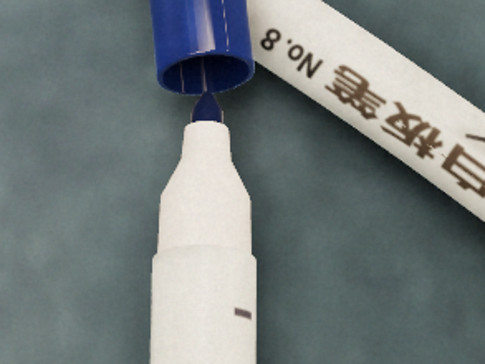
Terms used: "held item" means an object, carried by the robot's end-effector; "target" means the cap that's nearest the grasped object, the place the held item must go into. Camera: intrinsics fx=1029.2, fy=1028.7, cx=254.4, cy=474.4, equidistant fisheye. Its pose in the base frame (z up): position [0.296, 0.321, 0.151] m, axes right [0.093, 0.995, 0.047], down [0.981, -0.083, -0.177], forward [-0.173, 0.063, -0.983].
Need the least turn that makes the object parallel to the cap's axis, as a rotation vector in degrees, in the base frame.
[1, 1, 7]

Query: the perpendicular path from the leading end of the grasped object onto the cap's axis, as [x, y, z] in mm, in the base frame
[0.0, 0.1, 0.2]

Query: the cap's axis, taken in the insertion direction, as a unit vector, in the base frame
[-0.99, -0.03, 0.11]

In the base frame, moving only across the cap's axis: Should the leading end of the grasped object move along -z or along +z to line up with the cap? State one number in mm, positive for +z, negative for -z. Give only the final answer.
0.2

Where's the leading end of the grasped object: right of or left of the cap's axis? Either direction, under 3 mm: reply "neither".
neither

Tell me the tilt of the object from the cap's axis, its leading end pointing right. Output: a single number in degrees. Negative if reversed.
7

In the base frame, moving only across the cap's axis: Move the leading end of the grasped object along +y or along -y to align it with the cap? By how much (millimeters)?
+y, 0.1 mm
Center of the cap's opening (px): (205, 74)
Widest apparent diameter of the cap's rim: 88 px
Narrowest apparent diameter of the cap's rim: 38 px
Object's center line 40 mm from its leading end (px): (202, 356)
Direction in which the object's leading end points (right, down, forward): [0.00, -1.00, 0.08]
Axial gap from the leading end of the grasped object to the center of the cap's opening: 3.0 mm
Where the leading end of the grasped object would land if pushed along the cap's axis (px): (205, 75)
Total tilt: 7 degrees
